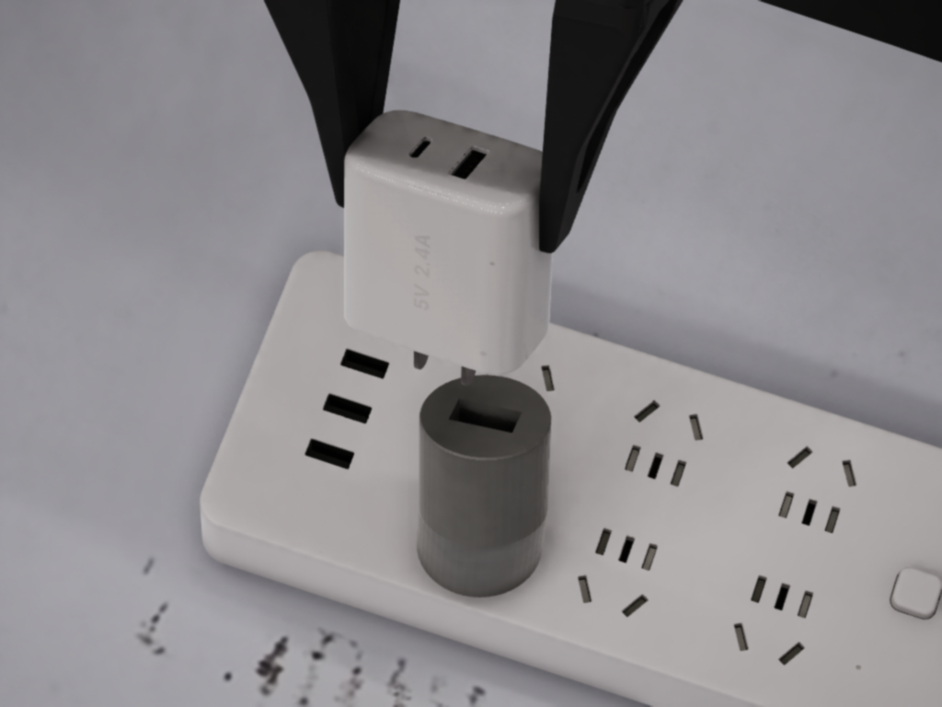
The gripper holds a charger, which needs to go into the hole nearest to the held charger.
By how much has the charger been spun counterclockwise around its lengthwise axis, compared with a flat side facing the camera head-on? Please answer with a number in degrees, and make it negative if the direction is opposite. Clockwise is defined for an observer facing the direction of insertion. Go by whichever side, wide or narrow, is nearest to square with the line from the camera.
-26
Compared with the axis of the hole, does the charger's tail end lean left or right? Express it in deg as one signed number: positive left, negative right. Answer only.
-1
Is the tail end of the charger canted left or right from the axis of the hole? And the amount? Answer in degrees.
1° right
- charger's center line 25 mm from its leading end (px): (446,294)
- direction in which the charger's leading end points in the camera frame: [-0.02, 0.78, 0.62]
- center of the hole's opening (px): (485,415)
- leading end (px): (444,374)
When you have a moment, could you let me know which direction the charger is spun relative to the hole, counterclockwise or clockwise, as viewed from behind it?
Clockwise
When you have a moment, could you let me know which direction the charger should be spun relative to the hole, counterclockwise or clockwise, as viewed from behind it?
Counterclockwise
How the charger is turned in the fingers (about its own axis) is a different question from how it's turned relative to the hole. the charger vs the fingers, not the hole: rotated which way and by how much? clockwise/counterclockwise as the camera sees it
clockwise, 8°
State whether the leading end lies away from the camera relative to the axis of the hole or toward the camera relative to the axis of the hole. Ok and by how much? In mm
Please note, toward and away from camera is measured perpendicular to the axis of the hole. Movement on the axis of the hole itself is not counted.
2.1 mm toward
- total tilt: 1°
